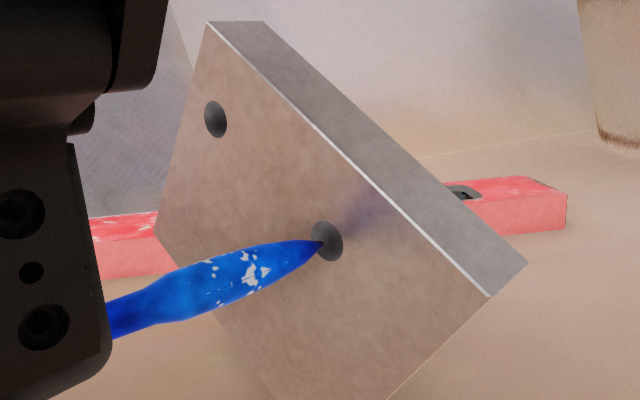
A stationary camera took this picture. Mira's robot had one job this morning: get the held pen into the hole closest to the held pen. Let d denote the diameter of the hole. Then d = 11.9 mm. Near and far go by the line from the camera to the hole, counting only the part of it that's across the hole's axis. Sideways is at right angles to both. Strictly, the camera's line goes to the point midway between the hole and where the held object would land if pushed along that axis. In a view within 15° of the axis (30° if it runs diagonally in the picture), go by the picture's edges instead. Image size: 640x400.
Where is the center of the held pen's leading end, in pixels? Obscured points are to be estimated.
[322, 243]
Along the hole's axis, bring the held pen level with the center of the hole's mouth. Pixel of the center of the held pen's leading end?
[327, 241]
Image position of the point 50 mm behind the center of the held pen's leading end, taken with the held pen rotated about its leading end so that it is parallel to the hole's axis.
[159, 321]
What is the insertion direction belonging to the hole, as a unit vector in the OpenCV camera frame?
[0.67, -0.26, 0.70]
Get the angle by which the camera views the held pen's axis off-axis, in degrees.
45.1 deg
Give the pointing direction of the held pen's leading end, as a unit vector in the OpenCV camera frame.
[0.67, -0.18, 0.72]
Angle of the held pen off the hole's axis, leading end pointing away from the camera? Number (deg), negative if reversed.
+2.6
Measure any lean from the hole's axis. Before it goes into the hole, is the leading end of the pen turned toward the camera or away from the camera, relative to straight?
away
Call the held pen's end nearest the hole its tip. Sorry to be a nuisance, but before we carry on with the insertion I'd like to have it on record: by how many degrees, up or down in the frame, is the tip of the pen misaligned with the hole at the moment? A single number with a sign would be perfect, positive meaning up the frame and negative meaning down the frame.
-4.1°
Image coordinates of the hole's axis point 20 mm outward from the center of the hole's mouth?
[273, 266]
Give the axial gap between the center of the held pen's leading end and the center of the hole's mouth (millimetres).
2.1 mm
